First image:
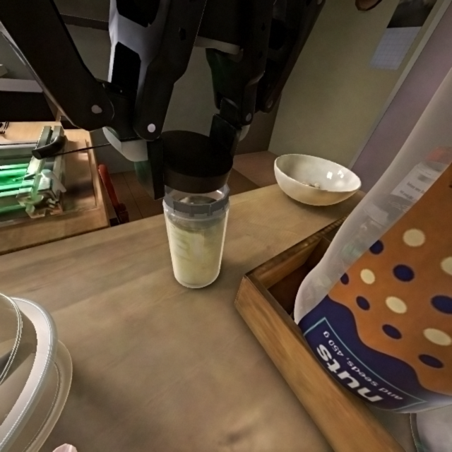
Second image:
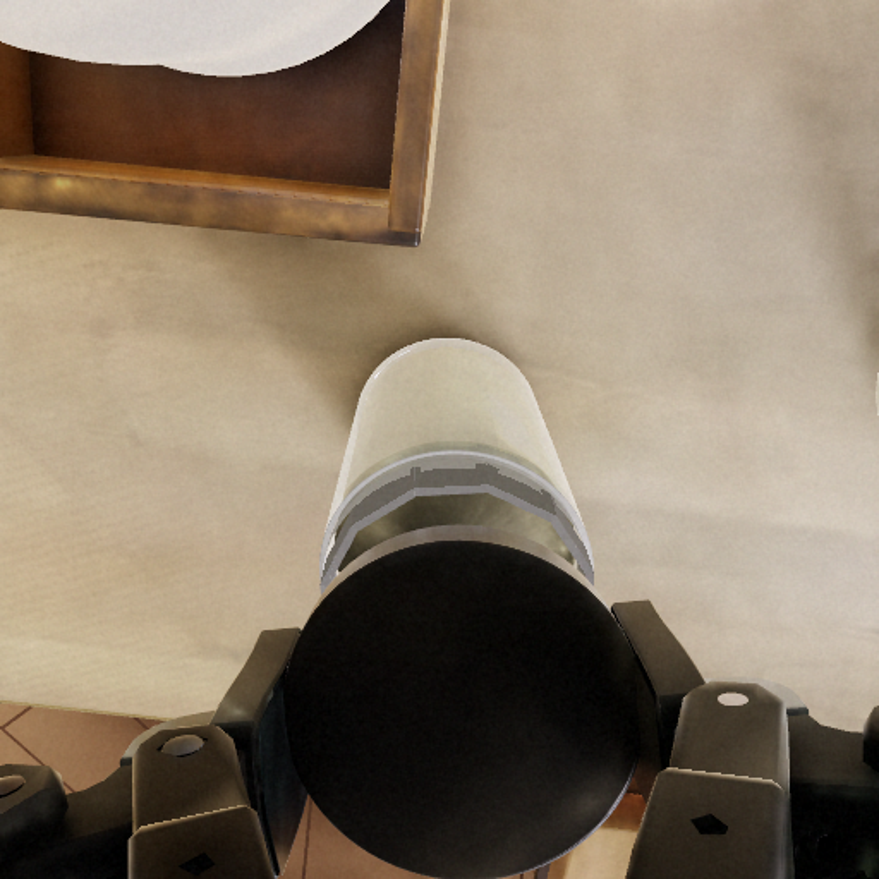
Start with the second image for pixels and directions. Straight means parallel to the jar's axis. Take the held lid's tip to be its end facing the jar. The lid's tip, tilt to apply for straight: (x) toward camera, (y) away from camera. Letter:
x

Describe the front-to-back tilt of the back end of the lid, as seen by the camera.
Leaning toward the camera

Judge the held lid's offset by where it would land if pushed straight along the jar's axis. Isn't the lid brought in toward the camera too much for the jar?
No

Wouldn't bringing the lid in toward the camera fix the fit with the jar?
Yes

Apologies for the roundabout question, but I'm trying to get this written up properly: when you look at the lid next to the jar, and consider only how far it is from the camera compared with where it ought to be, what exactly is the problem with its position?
It's too far from the camera
